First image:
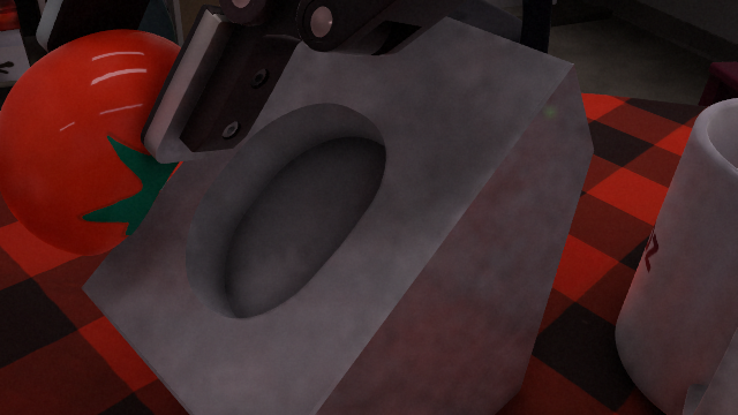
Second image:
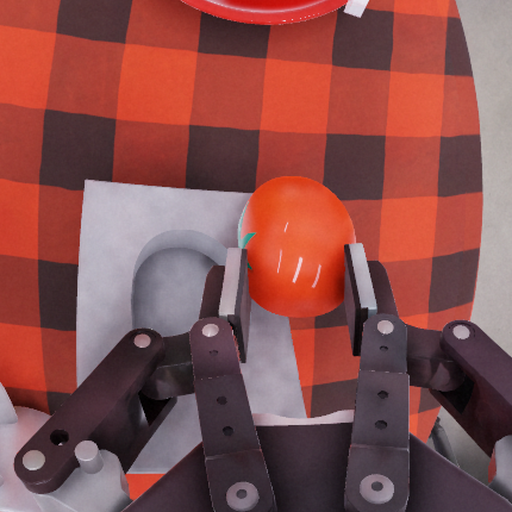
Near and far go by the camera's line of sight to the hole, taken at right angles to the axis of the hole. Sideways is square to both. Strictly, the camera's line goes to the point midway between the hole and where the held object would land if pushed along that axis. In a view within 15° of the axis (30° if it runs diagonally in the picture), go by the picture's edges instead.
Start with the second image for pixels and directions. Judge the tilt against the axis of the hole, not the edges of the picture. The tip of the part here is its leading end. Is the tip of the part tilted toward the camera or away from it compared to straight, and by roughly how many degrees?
Toward the camera, 9°
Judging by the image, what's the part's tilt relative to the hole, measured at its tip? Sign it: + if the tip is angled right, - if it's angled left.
12°
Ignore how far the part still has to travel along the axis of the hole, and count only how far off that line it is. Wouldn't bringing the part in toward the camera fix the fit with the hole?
Yes
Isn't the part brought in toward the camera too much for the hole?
No
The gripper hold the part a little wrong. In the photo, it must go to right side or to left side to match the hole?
Left side
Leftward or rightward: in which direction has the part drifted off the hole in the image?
Rightward
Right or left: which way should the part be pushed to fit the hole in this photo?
It should be pushed to the left.
